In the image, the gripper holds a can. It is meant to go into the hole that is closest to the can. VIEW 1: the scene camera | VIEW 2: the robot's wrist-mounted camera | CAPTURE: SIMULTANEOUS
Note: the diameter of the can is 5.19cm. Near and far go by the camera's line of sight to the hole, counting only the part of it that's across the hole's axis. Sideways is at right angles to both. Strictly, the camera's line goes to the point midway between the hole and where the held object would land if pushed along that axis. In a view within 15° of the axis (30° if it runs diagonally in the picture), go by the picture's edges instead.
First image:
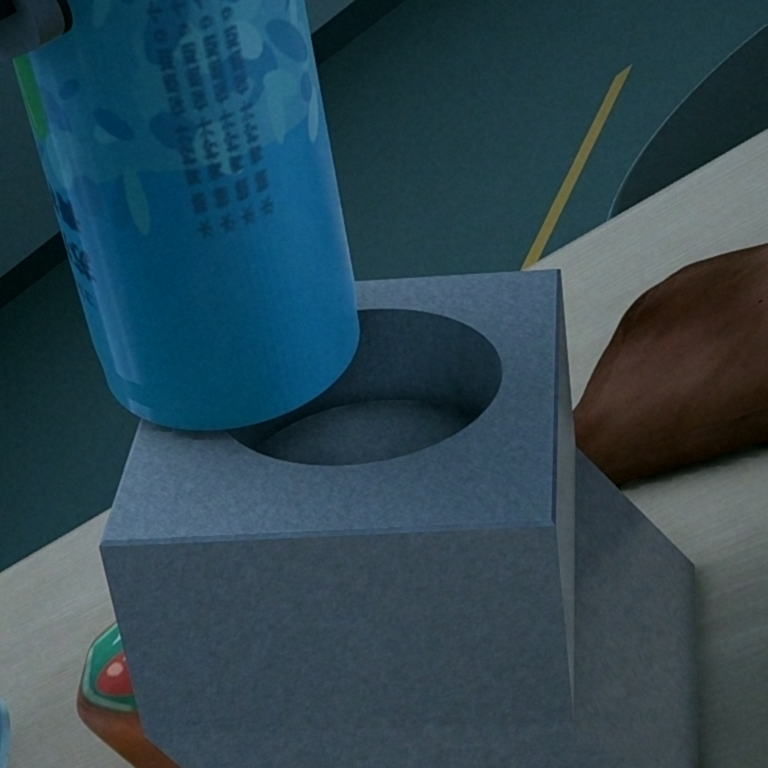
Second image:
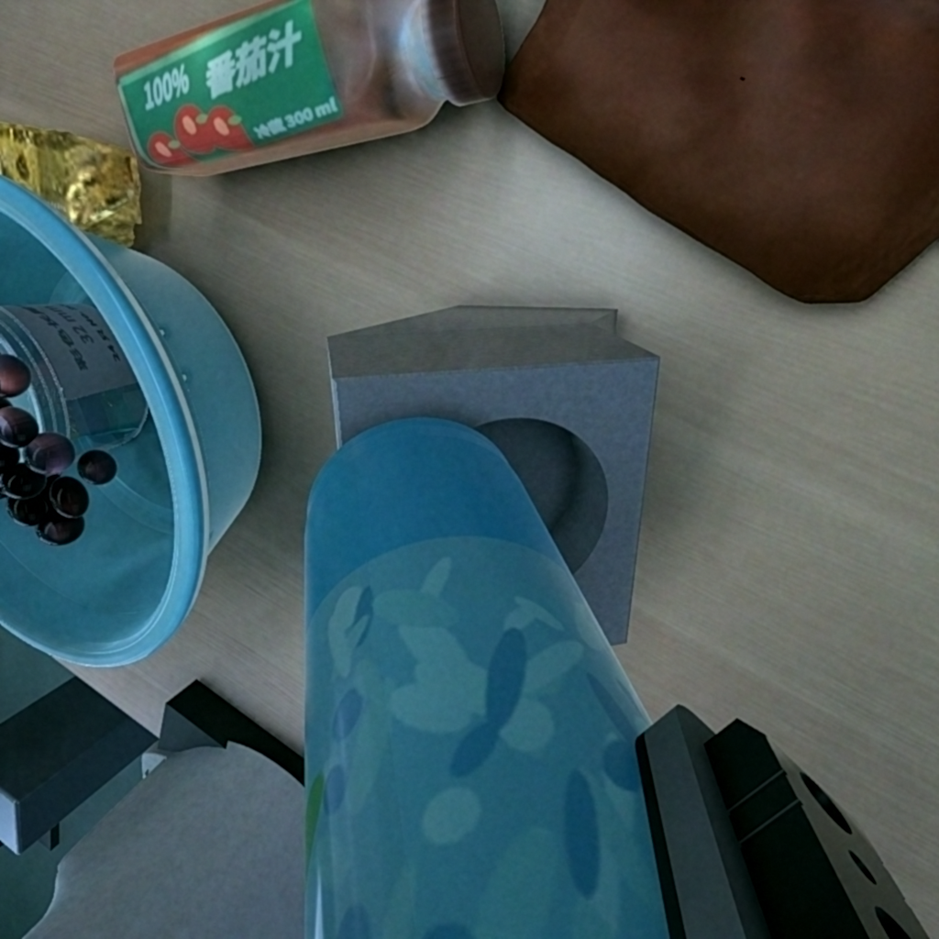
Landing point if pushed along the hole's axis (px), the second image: [412, 502]
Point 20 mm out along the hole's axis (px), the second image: [532, 558]
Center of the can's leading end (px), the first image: [232, 346]
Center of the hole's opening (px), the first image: [358, 382]
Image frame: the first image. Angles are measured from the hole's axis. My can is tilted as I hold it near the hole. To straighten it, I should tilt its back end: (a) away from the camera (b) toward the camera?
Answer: a
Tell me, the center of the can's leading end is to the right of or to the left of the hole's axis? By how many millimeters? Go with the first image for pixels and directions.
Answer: Left, 23 mm
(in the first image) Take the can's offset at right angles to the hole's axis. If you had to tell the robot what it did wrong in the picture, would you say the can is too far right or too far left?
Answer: I'd say it's too far left.
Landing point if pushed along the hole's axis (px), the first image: [236, 368]
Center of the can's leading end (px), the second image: [415, 511]
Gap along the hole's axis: 5 mm
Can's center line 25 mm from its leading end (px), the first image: [208, 244]
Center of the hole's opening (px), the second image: [508, 518]
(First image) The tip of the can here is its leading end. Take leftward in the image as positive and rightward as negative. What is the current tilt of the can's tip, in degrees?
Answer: -2°
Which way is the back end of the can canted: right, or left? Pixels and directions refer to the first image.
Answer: It's canted left.
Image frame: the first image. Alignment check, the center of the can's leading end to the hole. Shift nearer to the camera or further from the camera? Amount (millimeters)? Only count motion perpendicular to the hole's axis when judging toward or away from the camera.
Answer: Nearer, 13 mm
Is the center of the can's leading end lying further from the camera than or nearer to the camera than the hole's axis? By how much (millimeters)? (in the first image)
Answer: Further, 13 mm
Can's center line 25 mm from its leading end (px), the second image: [432, 578]
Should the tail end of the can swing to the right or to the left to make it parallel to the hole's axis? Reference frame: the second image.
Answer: Right
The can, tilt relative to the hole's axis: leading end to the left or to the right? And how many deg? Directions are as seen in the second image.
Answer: Right, 3°
